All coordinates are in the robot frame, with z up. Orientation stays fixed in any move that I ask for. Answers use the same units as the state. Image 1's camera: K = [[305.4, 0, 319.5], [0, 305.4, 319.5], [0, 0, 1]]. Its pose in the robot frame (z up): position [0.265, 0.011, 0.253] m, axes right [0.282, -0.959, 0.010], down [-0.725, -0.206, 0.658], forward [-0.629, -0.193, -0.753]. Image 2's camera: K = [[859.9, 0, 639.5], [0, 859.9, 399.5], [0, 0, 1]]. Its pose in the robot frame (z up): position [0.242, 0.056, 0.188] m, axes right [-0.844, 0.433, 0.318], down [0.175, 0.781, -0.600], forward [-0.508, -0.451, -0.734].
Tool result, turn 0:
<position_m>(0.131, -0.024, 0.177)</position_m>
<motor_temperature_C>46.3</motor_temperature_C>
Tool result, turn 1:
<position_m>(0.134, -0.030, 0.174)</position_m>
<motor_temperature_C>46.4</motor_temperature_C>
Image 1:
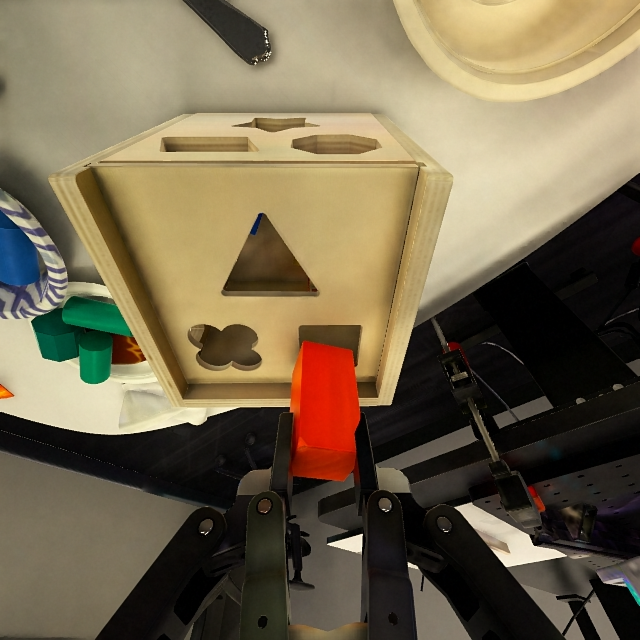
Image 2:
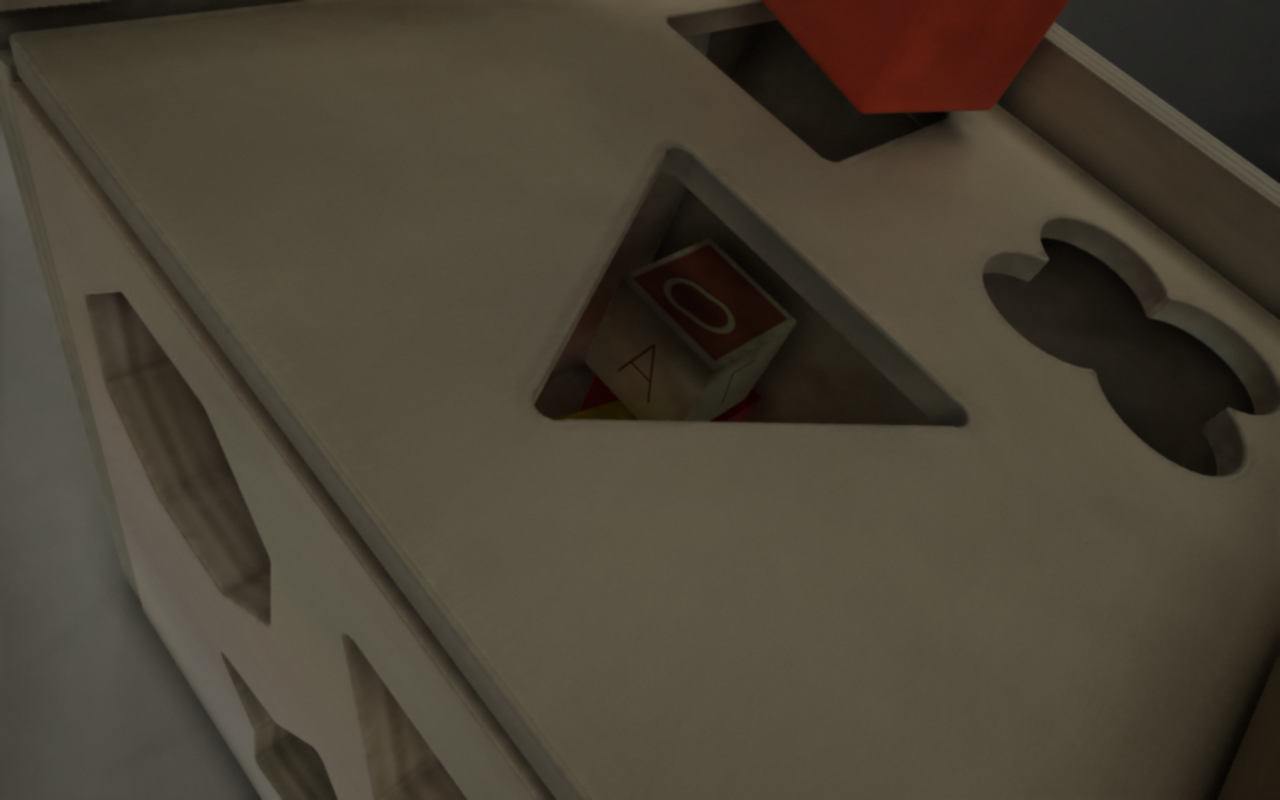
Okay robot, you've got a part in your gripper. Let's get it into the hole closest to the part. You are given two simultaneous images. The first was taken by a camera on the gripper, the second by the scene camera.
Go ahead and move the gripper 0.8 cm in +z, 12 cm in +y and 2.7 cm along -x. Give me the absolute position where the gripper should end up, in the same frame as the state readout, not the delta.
(0.107, 0.090, 0.182)
